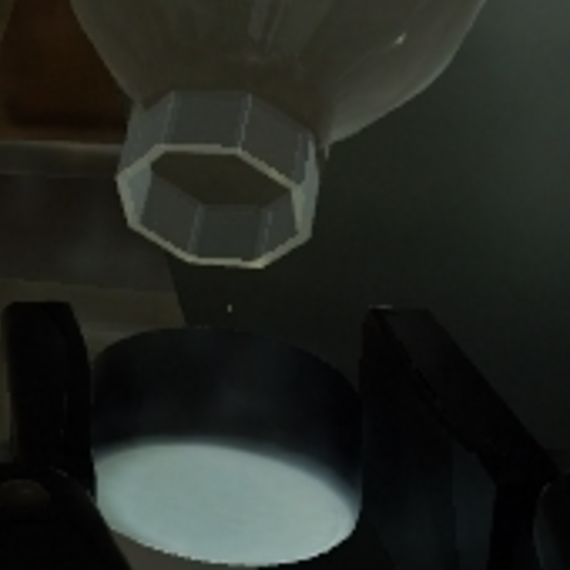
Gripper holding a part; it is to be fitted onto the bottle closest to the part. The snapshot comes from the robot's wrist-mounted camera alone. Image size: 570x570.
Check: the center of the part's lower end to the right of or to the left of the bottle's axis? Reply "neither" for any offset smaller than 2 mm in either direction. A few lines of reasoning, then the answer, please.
Leading end at (221, 397), bottle at (212, 208)
Gap along the axis ≈ 27.6 mm
Pushed straight on, it lands at (256, 204)
Its miss has a component of 42.9 px to the right
Scale that way ≈ 8.33 px/mm
Offset = 42.9 / 8.33 = 5.2 mm
=> right
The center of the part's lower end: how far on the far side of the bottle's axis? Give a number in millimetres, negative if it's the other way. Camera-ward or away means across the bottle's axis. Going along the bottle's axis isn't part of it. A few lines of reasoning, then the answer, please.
Leading end at (221, 397), bottle at (212, 208)
Gap along the axis ≈ 27.6 mm
Pushed straight on, it lands at (256, 204)
Its miss has a component of 12.7 px nearer to the camera
Scale that way ≈ 5.11 px/mm
Offset = 12.7 / 5.11 = 2.5 mm
=> -2.5
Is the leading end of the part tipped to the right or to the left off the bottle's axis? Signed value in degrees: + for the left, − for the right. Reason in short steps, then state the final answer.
Leading end at (221, 397)
10 mm back along its center line: (212, 481)
If it were straight, that would be at (207, 478)
The difference has a component of 6.2 px to the right
At about 9.74 px/mm, that's 6.2 / 9.74 = 0.6 mm
Its back end leans asin(0.6 / 10) = 3° that way, so its leading end points to the left
=> 3
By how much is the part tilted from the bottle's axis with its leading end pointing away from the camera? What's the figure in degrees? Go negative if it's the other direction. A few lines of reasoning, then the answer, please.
Leading end at (221, 397)
10 mm back along its center line: (212, 481)
If it were straight, that would be at (207, 478)
The difference has a component of 2.5 px further from the camera
At about 4.73 px/mm, that's 2.5 / 4.73 = 0.5 mm
Its back end leans asin(0.5 / 10) = 3° that way, so its leading end points nearer to the camera
=> -3
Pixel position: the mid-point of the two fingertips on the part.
(214, 386)
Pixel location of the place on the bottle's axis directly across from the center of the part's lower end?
(173, 398)
